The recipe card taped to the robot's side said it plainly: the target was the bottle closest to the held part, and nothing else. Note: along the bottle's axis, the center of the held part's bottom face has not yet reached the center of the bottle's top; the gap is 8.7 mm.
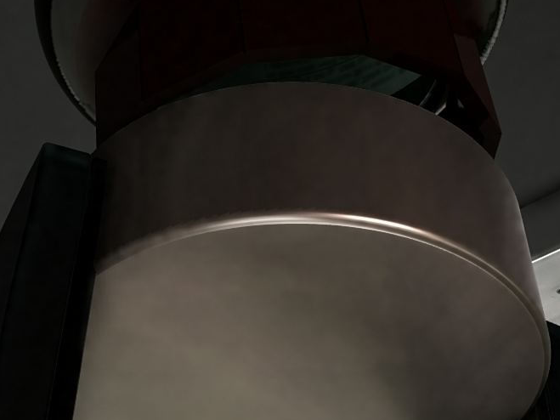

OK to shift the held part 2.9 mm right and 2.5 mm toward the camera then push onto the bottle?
No. Tilt the held part's back end 5 deg right and 8 deg away from the camera, pivoting on its leading end. Then make that move, and guide it straight on.
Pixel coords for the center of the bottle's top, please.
(300, 183)
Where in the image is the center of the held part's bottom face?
(286, 258)
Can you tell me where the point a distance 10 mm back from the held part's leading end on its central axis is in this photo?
(287, 327)
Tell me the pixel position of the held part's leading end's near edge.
(261, 81)
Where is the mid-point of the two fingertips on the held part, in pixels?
(281, 266)
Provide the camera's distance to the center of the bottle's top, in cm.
12.5 cm
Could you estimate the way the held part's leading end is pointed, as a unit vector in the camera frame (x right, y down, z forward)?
[0.00, -0.76, 0.65]
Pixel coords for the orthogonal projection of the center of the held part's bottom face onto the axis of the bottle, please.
(309, 243)
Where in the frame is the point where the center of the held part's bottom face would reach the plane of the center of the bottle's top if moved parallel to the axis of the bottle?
(278, 198)
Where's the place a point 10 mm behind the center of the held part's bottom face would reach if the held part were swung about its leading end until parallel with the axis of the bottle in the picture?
(296, 333)
